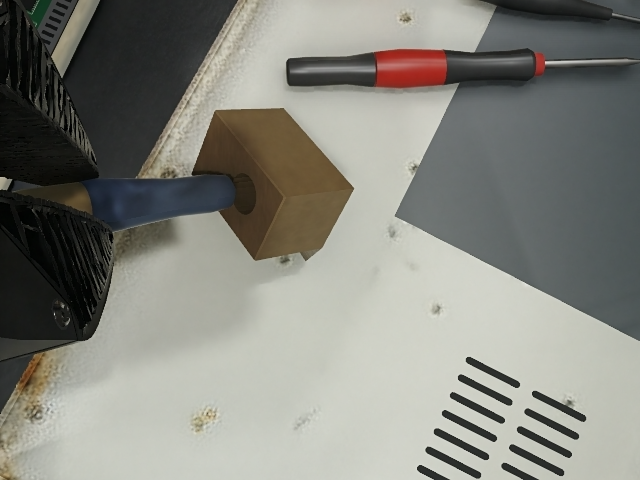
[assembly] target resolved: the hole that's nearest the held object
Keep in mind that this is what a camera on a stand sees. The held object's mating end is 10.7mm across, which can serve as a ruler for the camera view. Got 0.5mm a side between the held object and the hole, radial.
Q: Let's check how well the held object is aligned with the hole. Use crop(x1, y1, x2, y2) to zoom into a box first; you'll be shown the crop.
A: crop(120, 110, 280, 270)
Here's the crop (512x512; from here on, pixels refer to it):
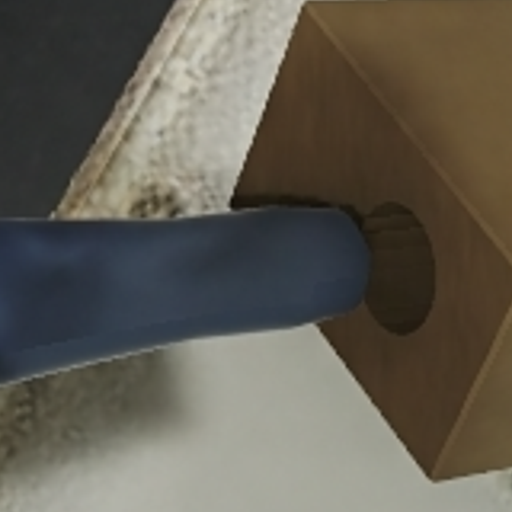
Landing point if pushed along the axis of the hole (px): (375, 257)
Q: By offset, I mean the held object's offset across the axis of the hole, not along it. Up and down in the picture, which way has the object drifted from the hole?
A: Up
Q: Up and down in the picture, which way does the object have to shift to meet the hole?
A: Down
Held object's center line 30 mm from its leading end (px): (46, 295)
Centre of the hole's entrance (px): (395, 268)
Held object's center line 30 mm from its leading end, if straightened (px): (52, 293)
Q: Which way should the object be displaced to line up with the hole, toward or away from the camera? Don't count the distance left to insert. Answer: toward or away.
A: toward
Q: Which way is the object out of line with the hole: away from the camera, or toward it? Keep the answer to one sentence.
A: It is out of line away from the camera.
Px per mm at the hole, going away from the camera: 6.7
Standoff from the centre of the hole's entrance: 2.0 mm
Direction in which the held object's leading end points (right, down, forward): [0.76, -0.14, 0.63]
